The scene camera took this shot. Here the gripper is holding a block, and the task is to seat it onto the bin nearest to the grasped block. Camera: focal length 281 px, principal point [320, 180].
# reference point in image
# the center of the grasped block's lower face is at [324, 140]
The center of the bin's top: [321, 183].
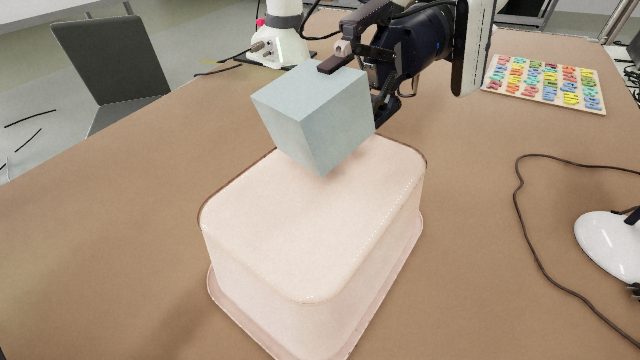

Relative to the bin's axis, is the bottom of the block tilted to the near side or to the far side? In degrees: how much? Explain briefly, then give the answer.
Bottom at [324, 140]
50 mm back along its center line: [313, 107]
If it were straight, that would be at [324, 104]
The difference has a component of 1.5 px to the near side
At about 0.46 px/mm, that's 1.5 / 0.46 = 3.3 mm
Its upper end leans asin(3.3 / 50) = 4° that way, so its bottom points to the far side
Final answer: 4° to the far side
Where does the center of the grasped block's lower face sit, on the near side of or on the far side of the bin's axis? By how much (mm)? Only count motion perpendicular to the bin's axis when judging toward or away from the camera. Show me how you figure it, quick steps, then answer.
Bottom at [324, 140], bin at [321, 183]
Gap along the axis ≈ 42.1 mm
Pushed straight on, it lands at [325, 166]
Its miss has a component of 16.8 px to the far side
Scale that way ≈ 0.52 px/mm
Offset = 16.8 / 0.52 = 32.3 mm
Final answer: 32.3 mm to the far side
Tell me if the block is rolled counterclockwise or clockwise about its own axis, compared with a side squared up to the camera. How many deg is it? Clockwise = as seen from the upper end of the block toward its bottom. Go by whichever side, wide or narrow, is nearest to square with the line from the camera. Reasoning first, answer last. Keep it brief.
Across its bottom, its midline runs from [297, 162] to [349, 120]
Square to the camera, that would run from [291, 152] to [359, 128]
So it's rolled about 30° counterclockwise
Final answer: 30° counterclockwise
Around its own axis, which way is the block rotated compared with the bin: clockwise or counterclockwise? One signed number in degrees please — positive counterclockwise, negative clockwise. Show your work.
Across its bottom, its midline runs from [297, 162] to [349, 120]
Matched to the bin, that would run from [303, 165] to [343, 118]
So it's rolled about 12° clockwise
Final answer: -12
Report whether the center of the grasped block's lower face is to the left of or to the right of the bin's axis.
Right
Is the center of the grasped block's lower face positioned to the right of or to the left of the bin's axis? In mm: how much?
4.6 mm right
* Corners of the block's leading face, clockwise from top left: [277, 149], [327, 110], [376, 131], [321, 179]
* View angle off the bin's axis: 45°
